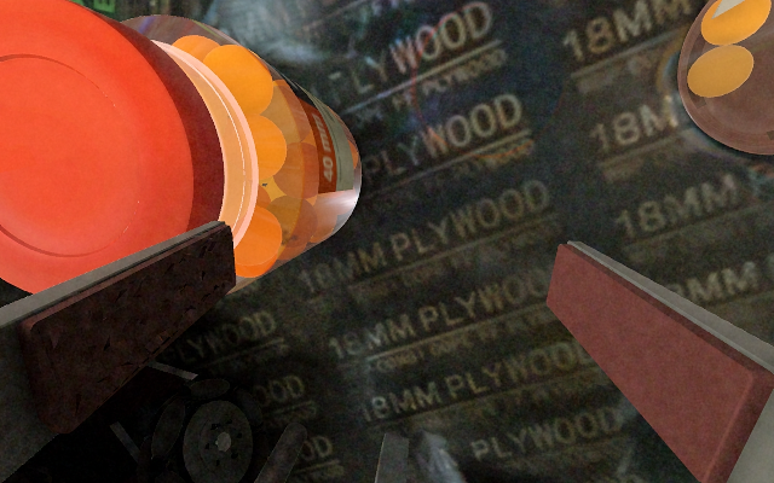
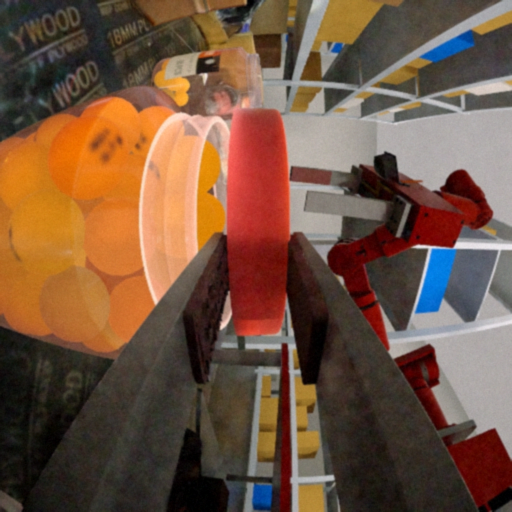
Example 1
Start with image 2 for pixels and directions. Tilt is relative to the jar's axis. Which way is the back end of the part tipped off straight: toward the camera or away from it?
The back end is tipped away from the camera.
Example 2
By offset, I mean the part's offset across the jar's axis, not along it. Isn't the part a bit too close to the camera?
Yes
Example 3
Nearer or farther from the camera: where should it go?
farther
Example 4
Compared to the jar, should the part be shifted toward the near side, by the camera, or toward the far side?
Toward the far side, 2.2 mm.
